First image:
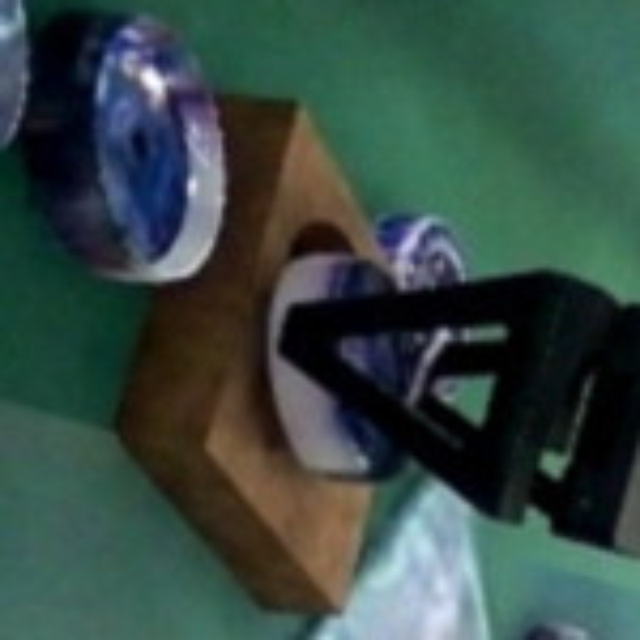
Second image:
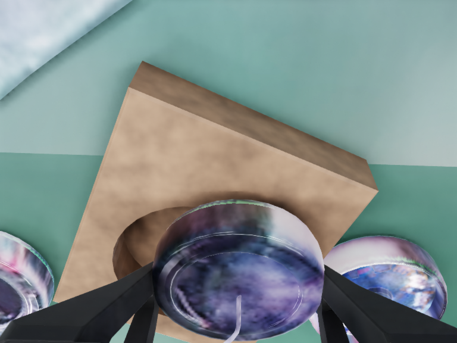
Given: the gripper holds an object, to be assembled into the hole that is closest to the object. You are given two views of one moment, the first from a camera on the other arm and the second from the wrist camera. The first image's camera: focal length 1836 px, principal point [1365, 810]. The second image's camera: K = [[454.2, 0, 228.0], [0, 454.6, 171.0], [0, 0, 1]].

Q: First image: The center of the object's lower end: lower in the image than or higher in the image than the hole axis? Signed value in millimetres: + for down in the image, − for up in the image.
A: 9.4
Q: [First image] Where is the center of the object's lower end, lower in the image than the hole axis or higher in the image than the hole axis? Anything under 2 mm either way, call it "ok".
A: Lower
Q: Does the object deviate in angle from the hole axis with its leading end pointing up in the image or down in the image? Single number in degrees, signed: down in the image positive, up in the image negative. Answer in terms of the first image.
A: 3
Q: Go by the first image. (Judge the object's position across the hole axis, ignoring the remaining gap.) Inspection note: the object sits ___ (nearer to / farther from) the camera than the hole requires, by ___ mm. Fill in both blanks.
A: Nearer to, 20.6 mm
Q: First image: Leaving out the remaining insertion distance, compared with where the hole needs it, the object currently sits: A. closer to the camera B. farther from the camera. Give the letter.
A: A
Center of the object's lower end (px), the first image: [318, 370]
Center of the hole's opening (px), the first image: [329, 338]
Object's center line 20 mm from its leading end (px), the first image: [392, 372]
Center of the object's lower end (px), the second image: [238, 258]
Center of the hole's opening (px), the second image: [193, 269]
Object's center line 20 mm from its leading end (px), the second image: [237, 300]
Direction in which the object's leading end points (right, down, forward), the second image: [0.03, -0.61, 0.79]
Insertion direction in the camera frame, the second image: [0.03, -0.56, 0.83]
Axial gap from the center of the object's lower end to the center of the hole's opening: 5.3 mm
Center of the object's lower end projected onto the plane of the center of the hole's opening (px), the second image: [238, 248]
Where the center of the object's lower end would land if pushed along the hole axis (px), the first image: [298, 369]
